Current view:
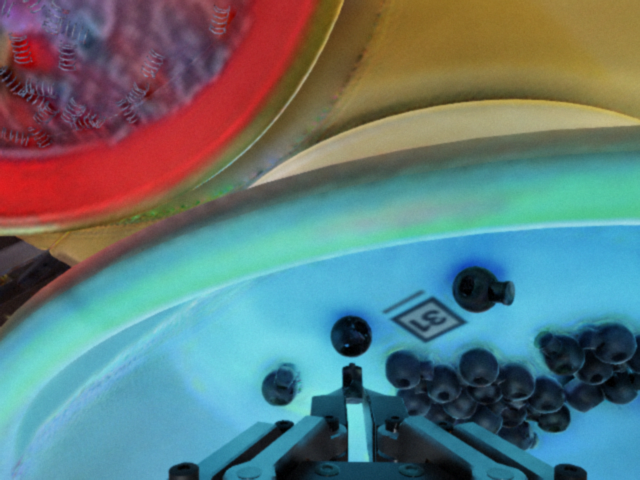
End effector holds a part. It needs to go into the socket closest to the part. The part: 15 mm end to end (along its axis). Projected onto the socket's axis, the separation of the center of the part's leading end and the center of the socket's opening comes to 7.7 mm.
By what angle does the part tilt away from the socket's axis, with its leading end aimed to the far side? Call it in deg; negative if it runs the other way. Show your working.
If it were straight, the part would be seen about 58° from end-on
It's seen about 70° from end-on
Its back end leans 70 - 58 = 12° to the far side, so its leading end points to the near side
Answer: -12
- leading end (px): (351, 363)
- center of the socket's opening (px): (351, 350)
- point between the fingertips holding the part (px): (352, 391)
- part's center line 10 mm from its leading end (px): (352, 387)
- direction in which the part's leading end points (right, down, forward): [0.00, -0.84, 0.54]
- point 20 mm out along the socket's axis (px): (352, 392)
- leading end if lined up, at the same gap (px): (351, 365)
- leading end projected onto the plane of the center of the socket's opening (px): (351, 347)
